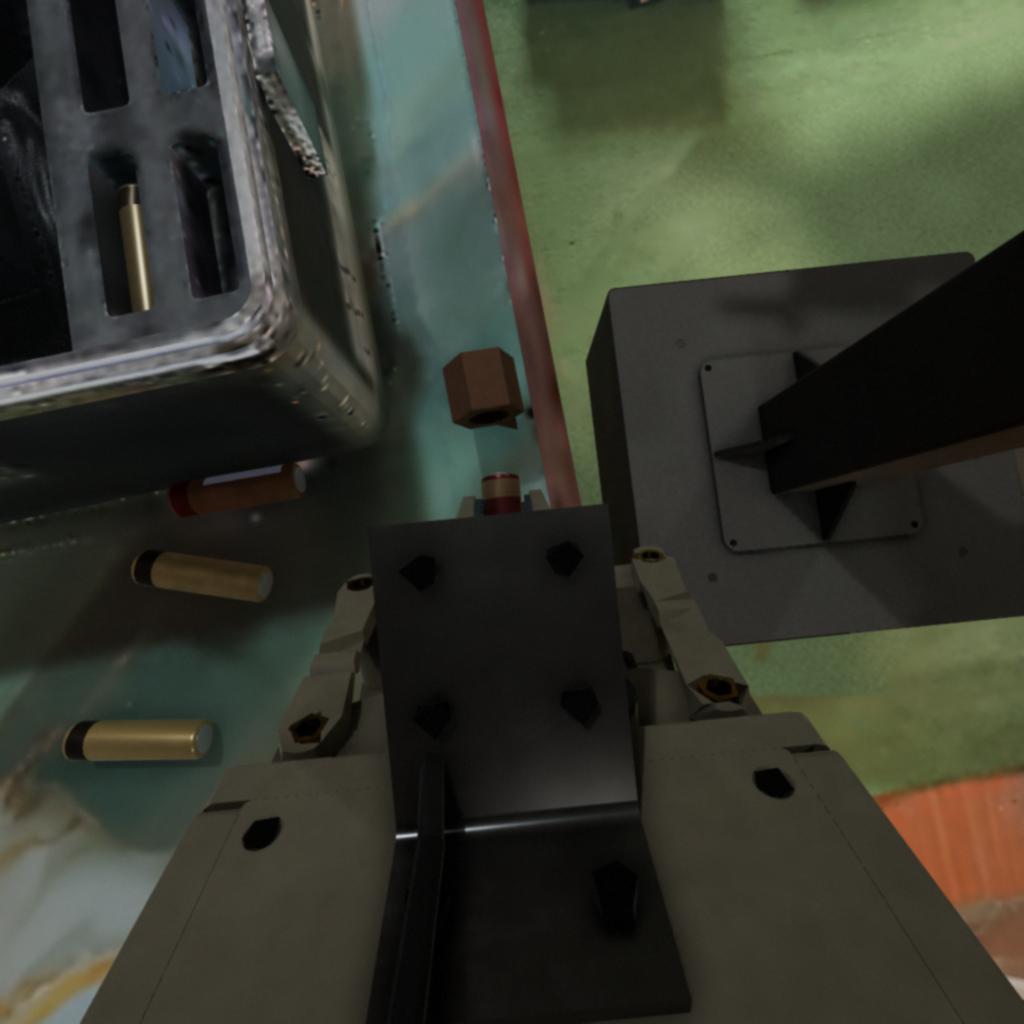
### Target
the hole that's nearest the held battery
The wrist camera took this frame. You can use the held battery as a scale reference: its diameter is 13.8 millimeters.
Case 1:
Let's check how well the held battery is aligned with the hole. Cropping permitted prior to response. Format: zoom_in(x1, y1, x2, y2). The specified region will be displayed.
zoom_in(410, 370, 550, 510)
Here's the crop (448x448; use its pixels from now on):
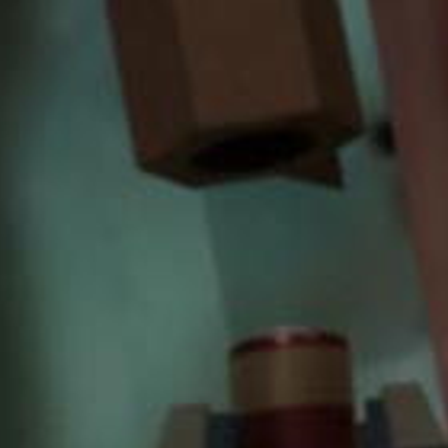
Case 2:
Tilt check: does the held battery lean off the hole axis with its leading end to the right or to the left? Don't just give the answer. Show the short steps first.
Leading end at [286, 329]
10 mm back along its center line: [294, 417]
If it were straight, that would be at [303, 415]
The difference has a component of 9.1 px to the left
At about 8.87 px/mm, that's 9.1 / 8.87 = 1.0 mm
Its rear end leans asin(1.0 / 10) = 6° that way, so its leading end points to the right
Final answer: Right
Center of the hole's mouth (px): [253, 152]
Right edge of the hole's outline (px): [318, 139]
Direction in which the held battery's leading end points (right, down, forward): [-0.09, -0.99, 0.09]
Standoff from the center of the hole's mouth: 20.0 mm
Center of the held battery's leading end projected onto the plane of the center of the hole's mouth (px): [252, 160]
